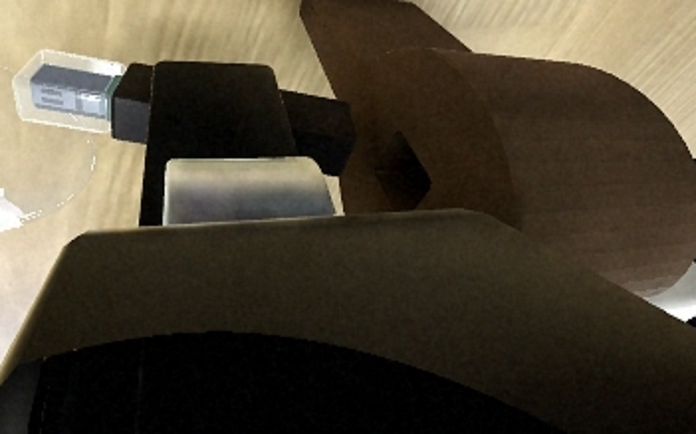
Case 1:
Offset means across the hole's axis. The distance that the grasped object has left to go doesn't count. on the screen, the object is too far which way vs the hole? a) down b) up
b
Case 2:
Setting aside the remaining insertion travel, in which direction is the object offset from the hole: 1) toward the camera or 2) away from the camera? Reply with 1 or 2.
2
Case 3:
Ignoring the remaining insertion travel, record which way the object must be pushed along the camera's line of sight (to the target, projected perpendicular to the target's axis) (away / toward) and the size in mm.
Toward, 9 mm
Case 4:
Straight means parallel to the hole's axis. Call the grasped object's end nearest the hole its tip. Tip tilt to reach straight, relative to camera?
12° away from the camera.
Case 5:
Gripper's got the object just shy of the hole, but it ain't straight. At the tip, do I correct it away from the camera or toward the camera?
Away
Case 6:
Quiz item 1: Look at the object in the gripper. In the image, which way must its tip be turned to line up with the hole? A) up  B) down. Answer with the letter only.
A
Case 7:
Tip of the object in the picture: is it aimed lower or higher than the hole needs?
lower
